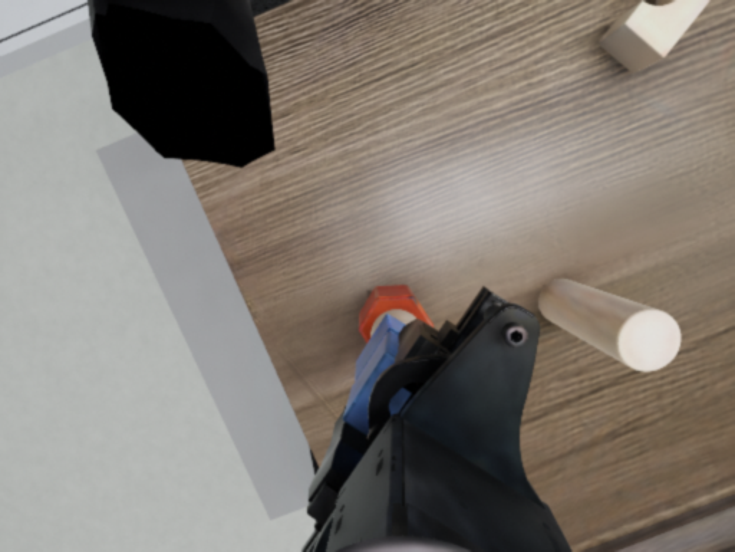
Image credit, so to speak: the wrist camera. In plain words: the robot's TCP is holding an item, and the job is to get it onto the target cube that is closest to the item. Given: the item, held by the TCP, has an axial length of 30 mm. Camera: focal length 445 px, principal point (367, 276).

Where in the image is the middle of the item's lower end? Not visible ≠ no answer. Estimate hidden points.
(399, 378)

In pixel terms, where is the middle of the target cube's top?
(399, 372)

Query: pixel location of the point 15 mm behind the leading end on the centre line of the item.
(399, 392)

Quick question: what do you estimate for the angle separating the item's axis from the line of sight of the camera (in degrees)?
19.9

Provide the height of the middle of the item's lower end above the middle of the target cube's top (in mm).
12.0

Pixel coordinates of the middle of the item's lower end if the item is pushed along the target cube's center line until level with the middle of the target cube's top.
(397, 368)

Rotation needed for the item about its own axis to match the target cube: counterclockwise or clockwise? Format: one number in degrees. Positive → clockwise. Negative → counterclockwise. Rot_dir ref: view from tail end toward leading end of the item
-0.2

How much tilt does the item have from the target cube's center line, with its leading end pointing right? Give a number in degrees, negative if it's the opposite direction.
4.3

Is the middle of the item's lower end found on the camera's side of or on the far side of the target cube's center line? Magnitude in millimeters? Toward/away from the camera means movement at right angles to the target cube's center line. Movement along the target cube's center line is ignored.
1.7 mm to the camera's side

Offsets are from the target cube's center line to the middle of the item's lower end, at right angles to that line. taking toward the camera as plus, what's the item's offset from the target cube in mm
+1.7 mm
